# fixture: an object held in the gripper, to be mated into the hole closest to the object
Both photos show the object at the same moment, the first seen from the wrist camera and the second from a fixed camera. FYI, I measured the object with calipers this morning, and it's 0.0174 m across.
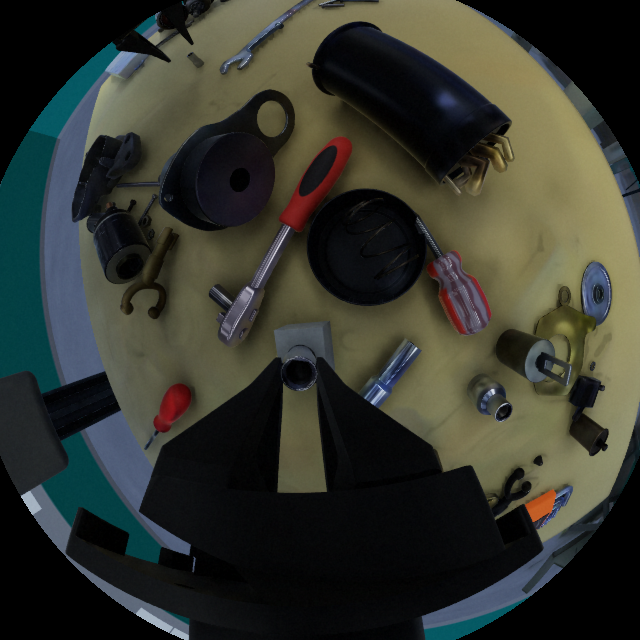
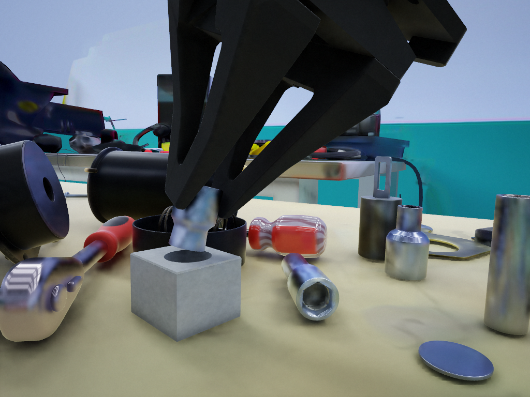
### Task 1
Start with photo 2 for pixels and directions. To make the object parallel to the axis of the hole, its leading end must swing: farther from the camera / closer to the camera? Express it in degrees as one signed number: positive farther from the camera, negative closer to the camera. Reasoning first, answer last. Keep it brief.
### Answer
If it were straight, the object would be seen about 76° from end-on
It's seen about 82° from end-on
Its tail end leans 82 - 76 = 6° farther from the camera, so its leading end points closer to the camera
Answer: 6
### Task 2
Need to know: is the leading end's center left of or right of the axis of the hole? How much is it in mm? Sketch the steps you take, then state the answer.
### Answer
Leading end at [186, 247], hole at [188, 255]
Gap along the axis ≈ 2.9 mm
Pushed straight in, it lands at [186, 254]
Its miss has a component of 1.5 px left
Scale that way ≈ 2.63 px/mm
Offset = 1.5 / 2.63 = 0.6 mm
Answer: 0.6 mm left
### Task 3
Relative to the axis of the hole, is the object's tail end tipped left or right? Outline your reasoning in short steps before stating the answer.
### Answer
Leading end at [186, 247]
20 mm back along its center line: [198, 197]
If it were straight, that would be at [186, 196]
The difference has a component of 12.3 px right
At about 2.63 px/mm, that's 12.3 / 2.63 = 4.7 mm
Its tail end leans asin(4.7 / 20) = 14° that way, so its leading end points left
Answer: right
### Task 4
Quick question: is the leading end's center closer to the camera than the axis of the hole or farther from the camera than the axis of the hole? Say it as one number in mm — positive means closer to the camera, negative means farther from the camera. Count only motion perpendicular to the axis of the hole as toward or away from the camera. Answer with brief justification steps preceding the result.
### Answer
Photo 2: leading end at [186, 247], hole at [188, 255]
Photo 1: leading end at [300, 357], hole at [301, 360]
Let g be the gap along the axis, d the offset away from photo 2's camera, and s the offset to the right in photo 2
s ≈ -0.6 mm
In photo 2 it looks 3.3 mm out along the axis: 0.96 g + 0.27 d = 3.3
In photo 1 it looks -0.5 mm out along the axis: 0.4 g - 0.88 d - 0.24 s = -0.5
Solving: g = 2.9 mm, d = 2.0 mm
Answer: -2.0
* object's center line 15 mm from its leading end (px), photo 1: [299, 367]
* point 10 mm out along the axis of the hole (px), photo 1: [295, 365]
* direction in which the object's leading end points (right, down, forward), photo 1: [-0.05, -0.15, 0.99]
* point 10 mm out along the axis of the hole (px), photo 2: [188, 230]
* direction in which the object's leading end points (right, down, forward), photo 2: [-0.23, 0.97, -0.04]
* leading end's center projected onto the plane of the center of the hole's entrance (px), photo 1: [301, 356]
